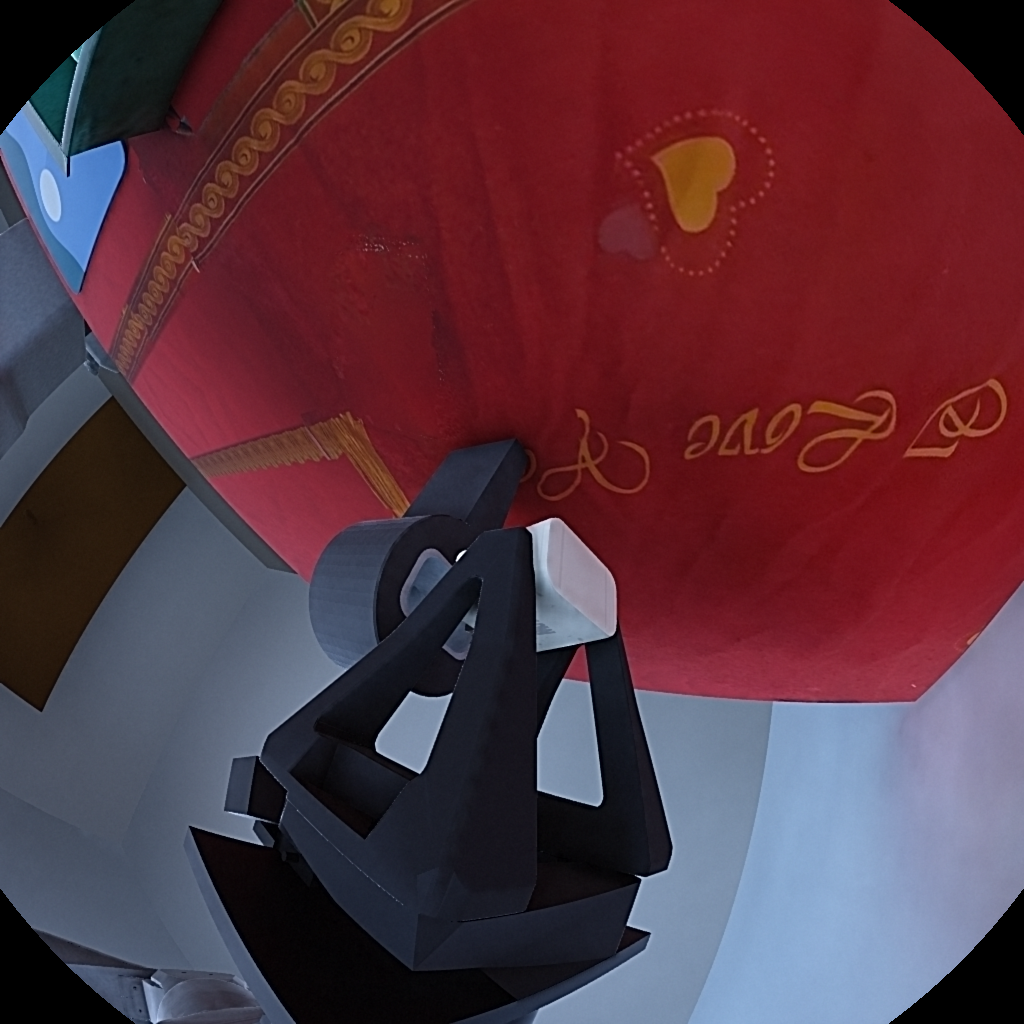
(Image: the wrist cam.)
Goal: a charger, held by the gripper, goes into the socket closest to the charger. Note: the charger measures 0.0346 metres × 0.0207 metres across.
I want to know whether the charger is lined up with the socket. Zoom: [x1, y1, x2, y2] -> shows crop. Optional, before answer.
[270, 390, 670, 790]
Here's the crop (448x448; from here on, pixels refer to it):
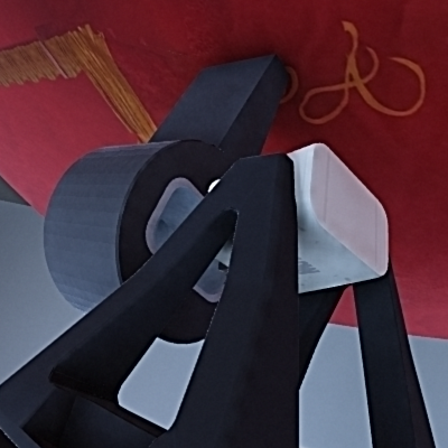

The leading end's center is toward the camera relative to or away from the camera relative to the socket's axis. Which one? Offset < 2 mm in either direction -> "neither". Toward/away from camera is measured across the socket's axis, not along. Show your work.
Leading end at (205,252), socket at (198,242)
Gap along the axis ≈ 10.8 mm
Pushed straight in, it lands at (177,248)
Its miss has a component of 20.5 px toward the camera
Scale that way ≈ 2.35 px/mm
Offset = 20.5 / 2.35 = 8.7 mm
=> toward

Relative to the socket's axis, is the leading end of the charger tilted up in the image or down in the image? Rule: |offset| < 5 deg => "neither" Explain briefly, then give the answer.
Leading end at (205,252)
30 mm back along its center line: (296,228)
If it were straight, that would be at (300,260)
The difference has a component of 31.8 px up in the image
At about 4.21 px/mm, that's 31.8 / 4.21 = 7.6 mm
Its rear end leans asin(7.6 / 30) = 15° that way, so its leading end points down in the image
=> down

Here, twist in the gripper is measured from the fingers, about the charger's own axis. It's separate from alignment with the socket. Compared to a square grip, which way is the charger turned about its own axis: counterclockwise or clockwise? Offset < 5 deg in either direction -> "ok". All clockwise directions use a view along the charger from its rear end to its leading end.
ok

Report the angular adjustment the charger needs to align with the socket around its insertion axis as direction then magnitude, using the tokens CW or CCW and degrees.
CW 5

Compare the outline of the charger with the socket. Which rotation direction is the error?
Counterclockwise
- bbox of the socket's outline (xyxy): [153, 186, 236, 294]
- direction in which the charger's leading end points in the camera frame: [-0.79, 0.32, 0.52]
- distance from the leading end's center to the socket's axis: 9.0 mm
